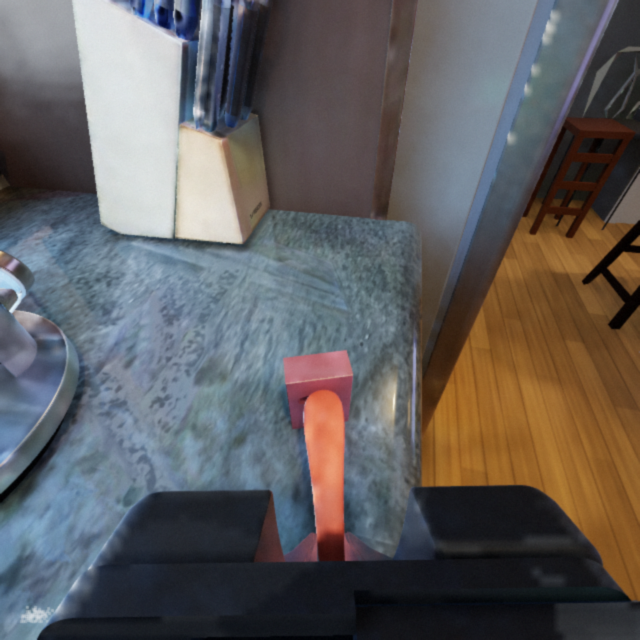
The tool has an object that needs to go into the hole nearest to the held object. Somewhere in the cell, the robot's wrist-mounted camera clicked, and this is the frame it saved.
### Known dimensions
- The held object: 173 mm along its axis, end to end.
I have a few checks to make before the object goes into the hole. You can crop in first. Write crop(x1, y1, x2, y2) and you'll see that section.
crop(200, 330, 450, 580)
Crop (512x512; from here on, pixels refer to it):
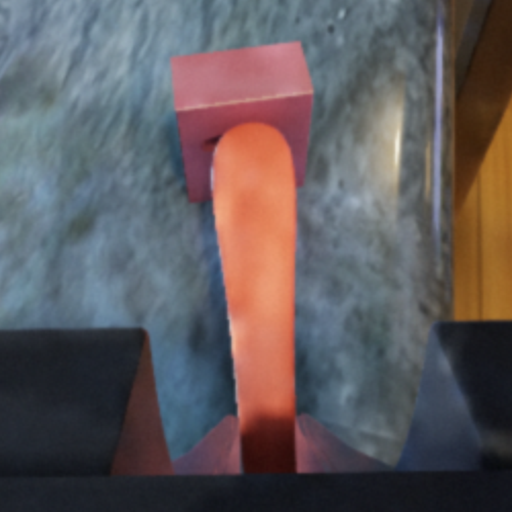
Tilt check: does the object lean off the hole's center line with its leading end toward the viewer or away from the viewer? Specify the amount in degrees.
toward, 6°
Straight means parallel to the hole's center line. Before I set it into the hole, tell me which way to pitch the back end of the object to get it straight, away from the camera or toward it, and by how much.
Toward the camera by 6°
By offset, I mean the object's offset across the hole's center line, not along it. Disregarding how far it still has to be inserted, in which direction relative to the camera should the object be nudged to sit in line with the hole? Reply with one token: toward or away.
away
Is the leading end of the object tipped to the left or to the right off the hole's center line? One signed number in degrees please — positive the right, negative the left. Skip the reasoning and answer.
6
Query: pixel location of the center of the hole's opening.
(239, 139)
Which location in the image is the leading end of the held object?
(251, 125)
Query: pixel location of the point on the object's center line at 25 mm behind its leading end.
(257, 213)
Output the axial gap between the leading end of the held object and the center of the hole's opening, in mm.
0 mm
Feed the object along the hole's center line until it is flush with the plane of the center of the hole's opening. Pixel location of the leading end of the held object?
(251, 124)
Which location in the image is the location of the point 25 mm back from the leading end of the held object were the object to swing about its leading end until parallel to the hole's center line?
(266, 207)
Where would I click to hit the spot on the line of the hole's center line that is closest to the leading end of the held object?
(240, 140)
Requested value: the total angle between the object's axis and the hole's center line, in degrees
8°
